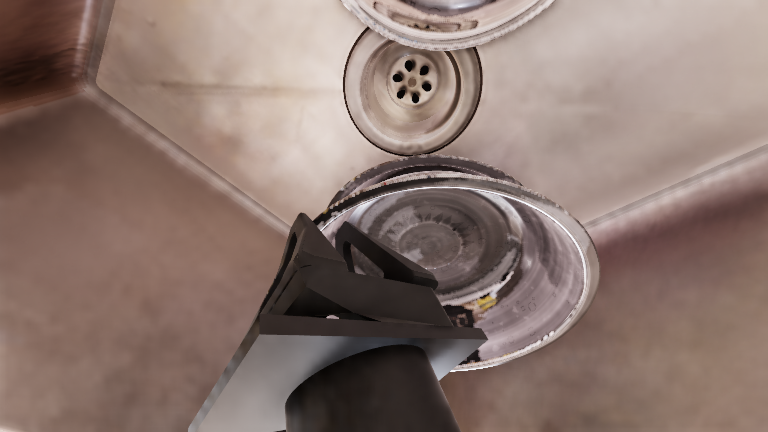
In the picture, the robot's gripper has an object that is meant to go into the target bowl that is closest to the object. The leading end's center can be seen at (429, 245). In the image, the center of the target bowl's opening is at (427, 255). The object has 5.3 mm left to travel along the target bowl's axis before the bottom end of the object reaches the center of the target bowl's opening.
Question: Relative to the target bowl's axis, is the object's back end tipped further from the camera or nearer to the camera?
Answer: nearer

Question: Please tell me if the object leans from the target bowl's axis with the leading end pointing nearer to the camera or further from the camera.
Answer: further

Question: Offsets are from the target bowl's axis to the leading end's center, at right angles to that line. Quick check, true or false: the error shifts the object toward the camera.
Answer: True

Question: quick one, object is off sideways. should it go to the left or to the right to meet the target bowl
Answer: to the left

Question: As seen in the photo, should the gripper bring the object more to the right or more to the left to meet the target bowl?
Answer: It should bring it more to the left.
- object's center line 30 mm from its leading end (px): (430, 271)
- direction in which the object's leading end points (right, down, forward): [0.08, -0.60, 0.80]
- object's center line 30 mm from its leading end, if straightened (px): (429, 272)
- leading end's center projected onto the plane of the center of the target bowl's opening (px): (429, 241)
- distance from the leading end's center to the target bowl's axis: 18.8 mm
